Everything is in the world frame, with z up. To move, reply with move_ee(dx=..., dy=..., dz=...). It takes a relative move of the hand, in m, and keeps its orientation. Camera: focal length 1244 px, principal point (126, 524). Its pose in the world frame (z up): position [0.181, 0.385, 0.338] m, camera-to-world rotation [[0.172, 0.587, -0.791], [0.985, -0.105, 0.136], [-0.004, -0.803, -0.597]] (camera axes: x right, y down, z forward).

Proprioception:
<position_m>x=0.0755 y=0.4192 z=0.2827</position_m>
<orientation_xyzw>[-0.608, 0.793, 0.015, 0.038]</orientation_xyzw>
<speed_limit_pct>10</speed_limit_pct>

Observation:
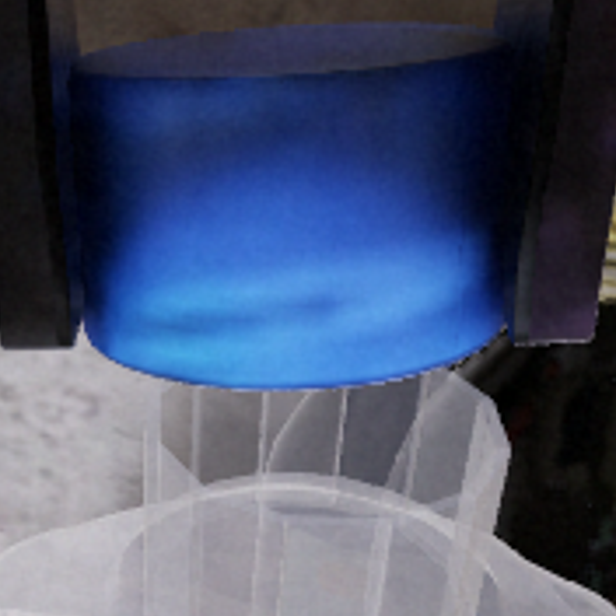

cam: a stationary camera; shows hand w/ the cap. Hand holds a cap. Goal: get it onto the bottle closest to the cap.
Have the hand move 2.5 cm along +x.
move_ee(dx=0.0250, dy=0.0000, dz=0.0000)
